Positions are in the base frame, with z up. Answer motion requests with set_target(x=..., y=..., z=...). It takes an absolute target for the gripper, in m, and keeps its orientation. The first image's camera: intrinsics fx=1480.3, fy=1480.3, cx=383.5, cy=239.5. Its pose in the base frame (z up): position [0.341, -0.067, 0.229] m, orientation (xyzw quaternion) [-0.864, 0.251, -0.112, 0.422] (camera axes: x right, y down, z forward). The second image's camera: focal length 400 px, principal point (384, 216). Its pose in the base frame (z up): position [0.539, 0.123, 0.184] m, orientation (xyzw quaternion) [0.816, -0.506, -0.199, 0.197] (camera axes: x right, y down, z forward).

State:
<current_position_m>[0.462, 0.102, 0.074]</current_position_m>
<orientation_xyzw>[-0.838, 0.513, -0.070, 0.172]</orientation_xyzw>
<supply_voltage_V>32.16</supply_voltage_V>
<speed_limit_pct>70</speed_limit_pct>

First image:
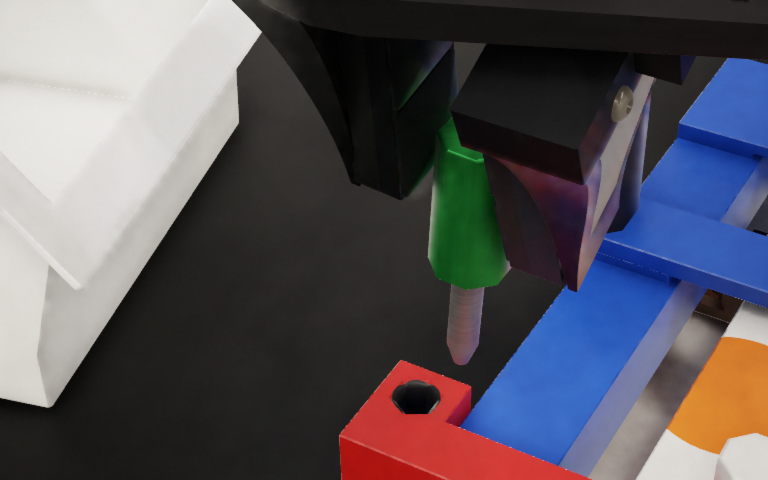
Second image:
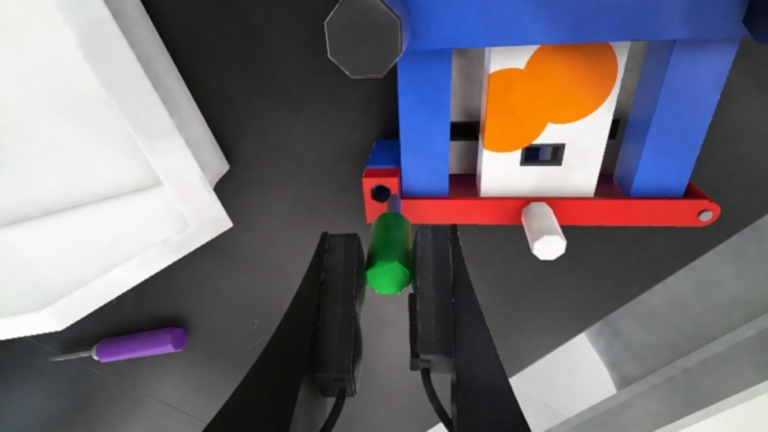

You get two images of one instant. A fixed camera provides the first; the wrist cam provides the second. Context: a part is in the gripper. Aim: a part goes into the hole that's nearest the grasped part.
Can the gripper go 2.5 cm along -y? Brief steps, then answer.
Now at [0.462, 0.102, 0.074]
Move by [0.000, -0.025, 0.000]
x: 0.462 + 0.000 = 0.462
y: 0.102 - 0.025 = 0.077
z: 0.074 + 0.000 = 0.074
So: set_target(x=0.462, y=0.077, z=0.074)

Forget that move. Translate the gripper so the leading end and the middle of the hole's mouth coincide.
set_target(x=0.455, y=0.107, z=0.064)
